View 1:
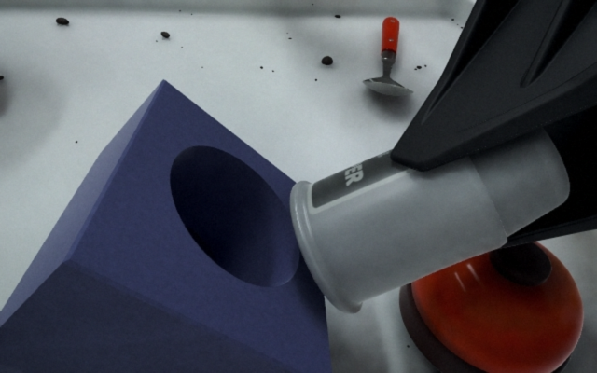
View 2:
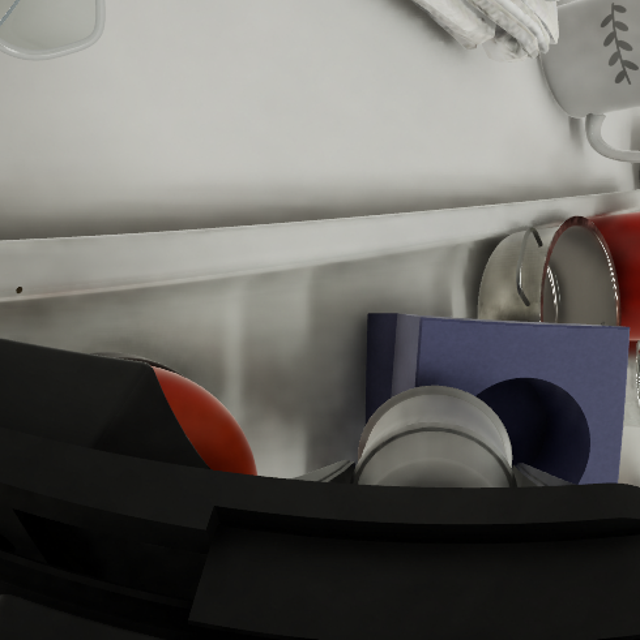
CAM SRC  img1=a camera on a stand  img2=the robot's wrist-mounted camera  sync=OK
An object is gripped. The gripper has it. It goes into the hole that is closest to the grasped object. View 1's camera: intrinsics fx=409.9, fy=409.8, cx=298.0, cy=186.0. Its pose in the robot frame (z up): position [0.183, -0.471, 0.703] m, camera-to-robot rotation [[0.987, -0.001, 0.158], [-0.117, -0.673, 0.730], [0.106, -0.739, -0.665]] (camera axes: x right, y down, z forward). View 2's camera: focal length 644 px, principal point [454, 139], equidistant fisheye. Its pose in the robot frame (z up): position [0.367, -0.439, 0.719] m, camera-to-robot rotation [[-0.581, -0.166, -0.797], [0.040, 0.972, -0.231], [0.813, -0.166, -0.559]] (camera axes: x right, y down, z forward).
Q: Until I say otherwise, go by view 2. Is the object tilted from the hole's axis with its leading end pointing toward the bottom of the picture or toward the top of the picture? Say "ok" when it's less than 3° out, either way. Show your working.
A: Leading end at [434, 458]
30 mm back along its center line: [434, 482]
If it were straight, that would be at [461, 484]
The difference has a component of 3.6 px toward the top of the picture
At about 3.55 px/mm, that's 3.6 / 3.55 = 1.0 mm
Its back end leans asin(1.0 / 30) = 2° that way, so its leading end points toward the bottom of the picture
So: ok
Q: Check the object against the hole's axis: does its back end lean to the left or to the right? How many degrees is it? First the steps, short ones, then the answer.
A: Leading end at [434, 458]
30 mm back along its center line: [434, 482]
If it were straight, that would be at [461, 484]
The difference has a component of 26.5 px to the left
At about 3.78 px/mm, that's 26.5 / 3.78 = 7.0 mm
Its back end leans asin(7.0 / 30) = 13° that way, so its leading end points to the right
So: 13° left
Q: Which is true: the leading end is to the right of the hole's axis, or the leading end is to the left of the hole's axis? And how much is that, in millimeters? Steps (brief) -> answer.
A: Leading end at [434, 458], hole at [520, 451]
Gap along the axis ≈ 6.7 mm
Pushed straight in, it lands at [430, 453]
Its miss has a component of 91.2 px to the left
Scale that way ≈ 3.03 px/mm
Offset = 91.2 / 3.03 = 30.1 mm
So: 30.1 mm left
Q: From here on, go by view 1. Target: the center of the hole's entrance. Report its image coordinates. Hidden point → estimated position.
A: [241, 211]
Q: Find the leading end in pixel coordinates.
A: [324, 246]
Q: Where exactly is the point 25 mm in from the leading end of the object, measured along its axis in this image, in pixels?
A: [394, 217]
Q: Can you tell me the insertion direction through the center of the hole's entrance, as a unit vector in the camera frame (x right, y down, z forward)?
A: [-0.71, 0.57, 0.41]
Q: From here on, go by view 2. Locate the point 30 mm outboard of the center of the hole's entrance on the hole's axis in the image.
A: [558, 473]
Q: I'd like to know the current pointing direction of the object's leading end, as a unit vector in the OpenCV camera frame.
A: [-0.02, 0.27, 0.96]
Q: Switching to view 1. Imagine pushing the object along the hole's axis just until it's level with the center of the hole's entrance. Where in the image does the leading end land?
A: [309, 256]
